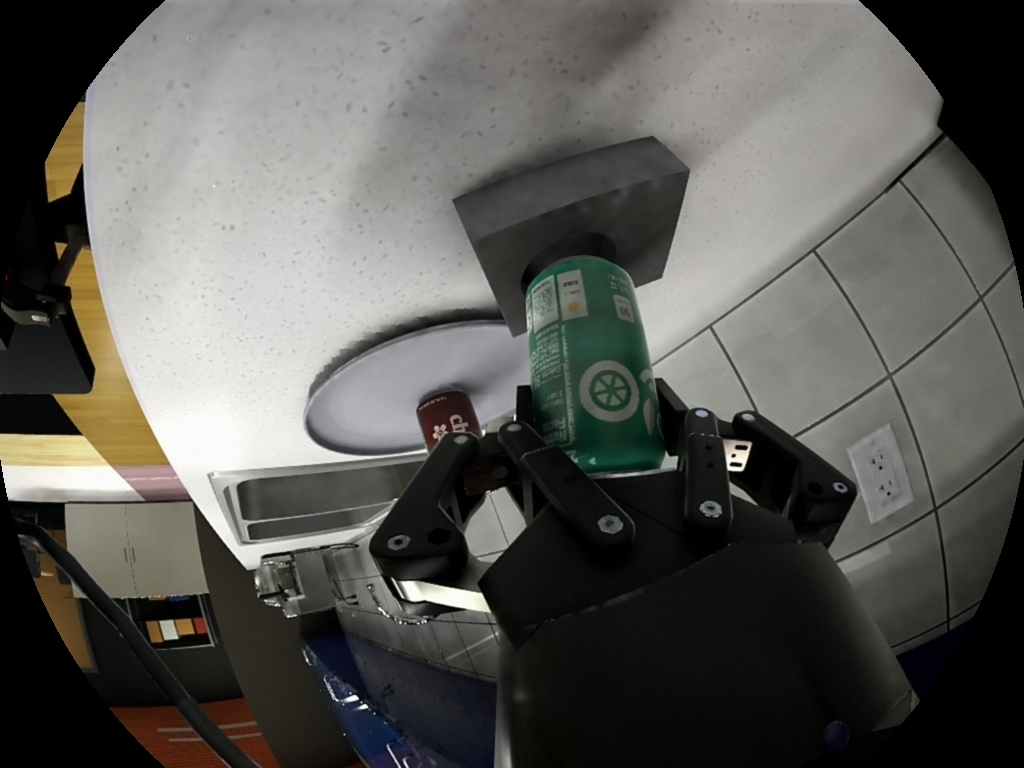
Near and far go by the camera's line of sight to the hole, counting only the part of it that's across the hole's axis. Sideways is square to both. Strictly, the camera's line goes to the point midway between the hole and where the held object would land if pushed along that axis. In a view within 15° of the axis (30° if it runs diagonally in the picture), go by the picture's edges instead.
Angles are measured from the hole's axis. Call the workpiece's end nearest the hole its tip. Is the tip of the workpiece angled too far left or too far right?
Too far right
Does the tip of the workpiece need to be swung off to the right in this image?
No.
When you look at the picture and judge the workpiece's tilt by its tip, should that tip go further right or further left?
The tip should go further left.
